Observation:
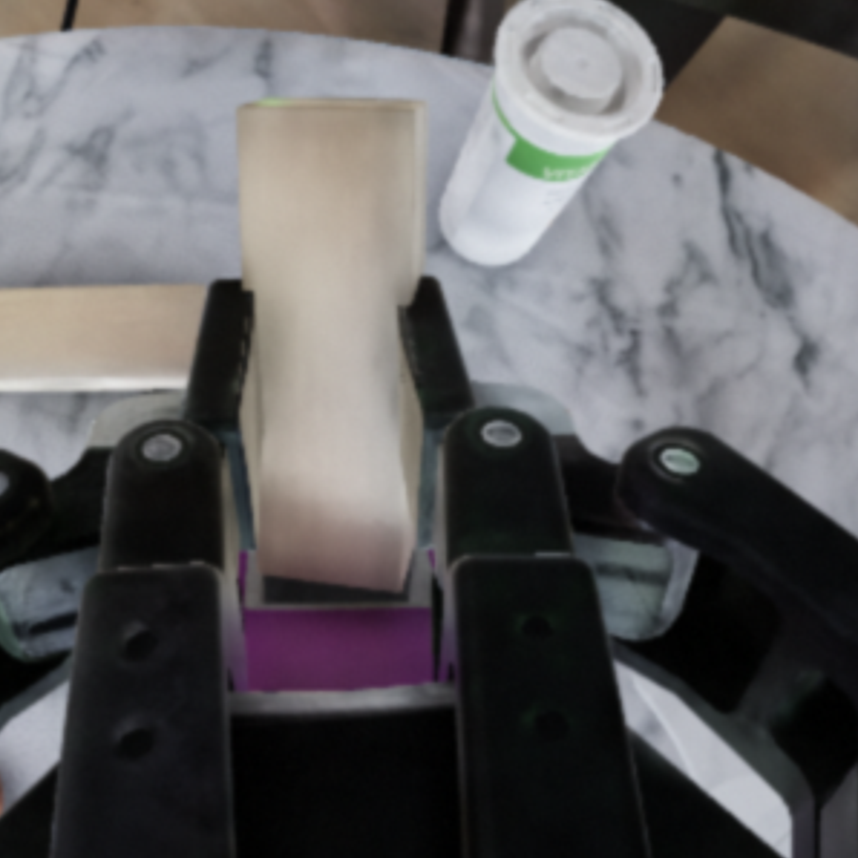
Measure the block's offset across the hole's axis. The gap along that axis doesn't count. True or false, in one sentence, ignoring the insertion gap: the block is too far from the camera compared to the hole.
False, it is not too far from the camera.

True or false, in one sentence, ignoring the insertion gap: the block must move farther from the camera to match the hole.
True, it must move farther from the camera.

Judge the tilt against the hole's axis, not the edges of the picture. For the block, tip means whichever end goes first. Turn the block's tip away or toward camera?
toward

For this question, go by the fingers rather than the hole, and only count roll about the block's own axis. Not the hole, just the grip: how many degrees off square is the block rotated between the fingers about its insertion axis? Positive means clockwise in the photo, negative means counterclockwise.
15°

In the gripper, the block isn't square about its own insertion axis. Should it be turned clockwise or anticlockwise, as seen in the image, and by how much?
anticlockwise, 15°

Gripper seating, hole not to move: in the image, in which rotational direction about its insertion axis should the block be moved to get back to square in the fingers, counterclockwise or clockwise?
Counterclockwise

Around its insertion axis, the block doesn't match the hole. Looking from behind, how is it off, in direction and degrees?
Clockwise by 16°

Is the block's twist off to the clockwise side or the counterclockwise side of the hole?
clockwise

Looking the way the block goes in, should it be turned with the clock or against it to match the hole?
Against it
